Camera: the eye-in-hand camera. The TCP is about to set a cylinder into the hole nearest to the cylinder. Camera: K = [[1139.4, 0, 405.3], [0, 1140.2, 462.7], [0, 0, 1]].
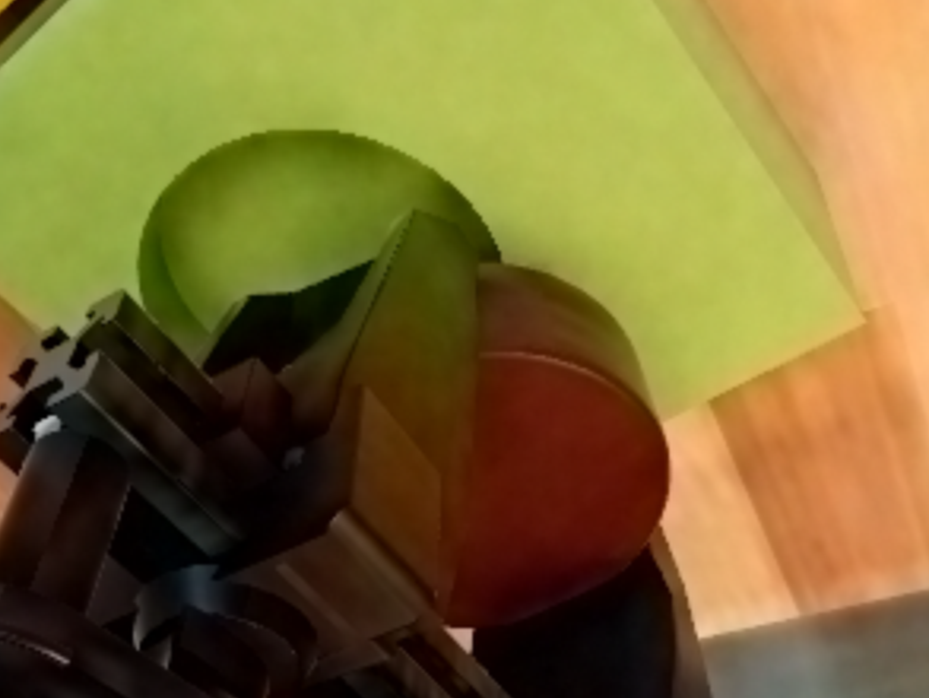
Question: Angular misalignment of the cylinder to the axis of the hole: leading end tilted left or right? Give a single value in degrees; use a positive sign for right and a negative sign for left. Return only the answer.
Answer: -7.6

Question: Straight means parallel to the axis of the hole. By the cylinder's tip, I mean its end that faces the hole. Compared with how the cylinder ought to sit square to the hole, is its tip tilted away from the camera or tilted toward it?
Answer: Away from the camera

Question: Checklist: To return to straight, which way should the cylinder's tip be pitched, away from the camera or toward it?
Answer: The tip should be pitched 3.8° toward the camera.

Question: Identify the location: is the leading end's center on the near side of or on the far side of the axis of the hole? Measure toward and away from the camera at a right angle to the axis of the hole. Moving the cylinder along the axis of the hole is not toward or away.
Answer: far side

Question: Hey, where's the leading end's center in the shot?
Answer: (467, 410)

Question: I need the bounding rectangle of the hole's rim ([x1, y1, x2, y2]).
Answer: [138, 129, 508, 439]

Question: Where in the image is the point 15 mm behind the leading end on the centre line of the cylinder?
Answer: (480, 496)

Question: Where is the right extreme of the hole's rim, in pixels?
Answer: (506, 331)

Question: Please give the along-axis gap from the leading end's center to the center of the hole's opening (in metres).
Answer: 0.0028 m

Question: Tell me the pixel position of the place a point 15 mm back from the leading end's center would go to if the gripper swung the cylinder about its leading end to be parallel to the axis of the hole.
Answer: (460, 500)

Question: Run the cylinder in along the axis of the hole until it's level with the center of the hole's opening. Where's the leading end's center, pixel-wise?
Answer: (468, 394)
